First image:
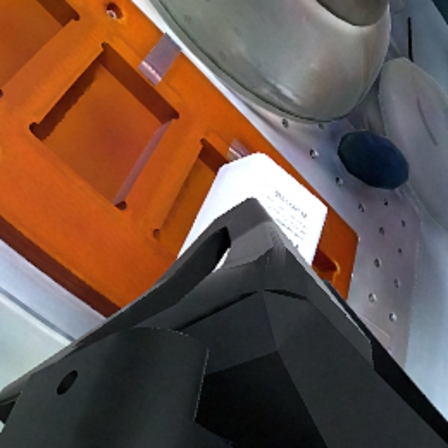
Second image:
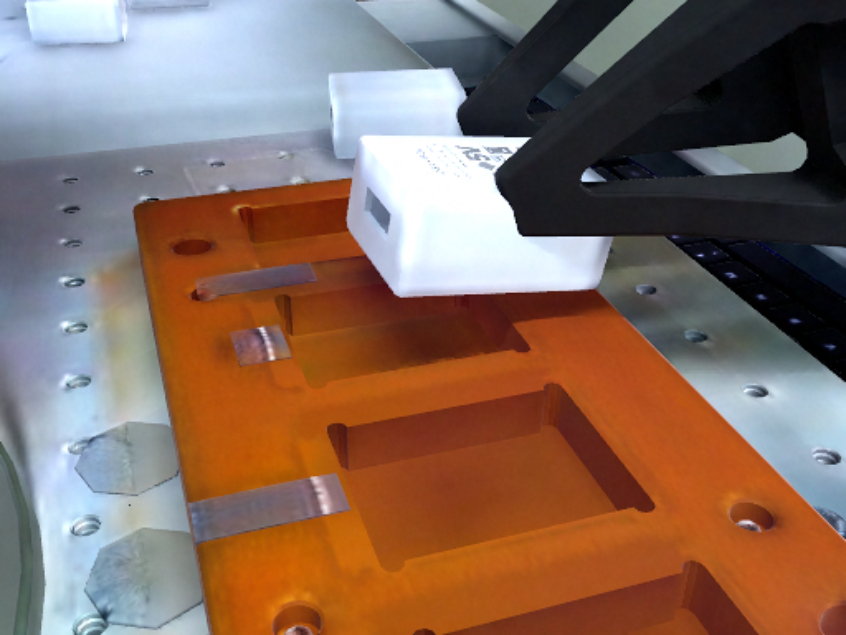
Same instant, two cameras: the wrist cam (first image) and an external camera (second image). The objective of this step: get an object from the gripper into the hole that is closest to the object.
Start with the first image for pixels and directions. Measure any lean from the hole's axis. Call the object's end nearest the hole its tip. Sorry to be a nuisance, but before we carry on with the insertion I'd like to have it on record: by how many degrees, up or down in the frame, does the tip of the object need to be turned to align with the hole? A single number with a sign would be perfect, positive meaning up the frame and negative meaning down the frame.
-5°
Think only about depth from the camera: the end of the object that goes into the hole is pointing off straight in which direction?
Away from the camera
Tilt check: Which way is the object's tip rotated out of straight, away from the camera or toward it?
The tip is rotated 9° away from the camera.
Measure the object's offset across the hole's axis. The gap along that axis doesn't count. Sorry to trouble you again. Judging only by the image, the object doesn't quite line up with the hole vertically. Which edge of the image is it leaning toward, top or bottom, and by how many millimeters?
Bottom, 12.8 mm
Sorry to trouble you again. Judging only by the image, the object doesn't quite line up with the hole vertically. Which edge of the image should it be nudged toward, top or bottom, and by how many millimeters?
Top, 12.8 mm
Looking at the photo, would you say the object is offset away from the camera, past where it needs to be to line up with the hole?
No
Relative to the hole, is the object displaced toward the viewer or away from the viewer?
Toward the viewer
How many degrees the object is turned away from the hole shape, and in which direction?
4° counterclockwise
